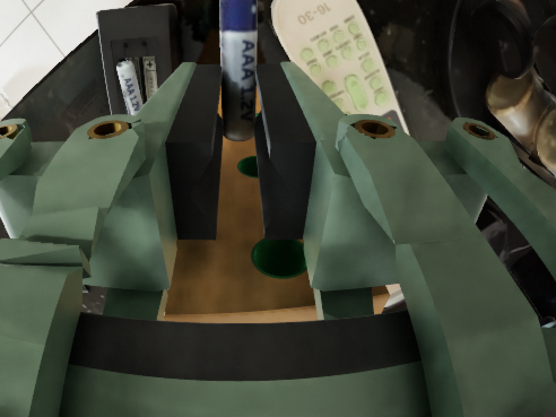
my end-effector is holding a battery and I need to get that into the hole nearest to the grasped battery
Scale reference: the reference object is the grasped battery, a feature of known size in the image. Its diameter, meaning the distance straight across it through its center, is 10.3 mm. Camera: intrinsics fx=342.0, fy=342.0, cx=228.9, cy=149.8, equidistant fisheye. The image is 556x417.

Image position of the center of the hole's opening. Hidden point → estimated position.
(258, 166)
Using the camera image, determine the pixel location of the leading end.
(238, 135)
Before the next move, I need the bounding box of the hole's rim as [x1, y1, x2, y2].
[239, 156, 278, 176]
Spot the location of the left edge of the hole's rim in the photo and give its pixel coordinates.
(239, 165)
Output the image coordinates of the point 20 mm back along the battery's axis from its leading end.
(238, 73)
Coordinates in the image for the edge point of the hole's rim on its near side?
(259, 177)
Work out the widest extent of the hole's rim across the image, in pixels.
39
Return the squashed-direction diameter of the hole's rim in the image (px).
20
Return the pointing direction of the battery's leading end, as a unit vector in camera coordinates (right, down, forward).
[0.01, 0.87, 0.49]
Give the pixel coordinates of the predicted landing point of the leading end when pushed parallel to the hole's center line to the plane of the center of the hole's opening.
(238, 169)
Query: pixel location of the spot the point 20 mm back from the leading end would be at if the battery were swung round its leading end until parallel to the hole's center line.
(239, 73)
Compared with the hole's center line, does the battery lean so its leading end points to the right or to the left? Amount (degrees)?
0°
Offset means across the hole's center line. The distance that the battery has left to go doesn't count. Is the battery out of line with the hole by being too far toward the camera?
Yes
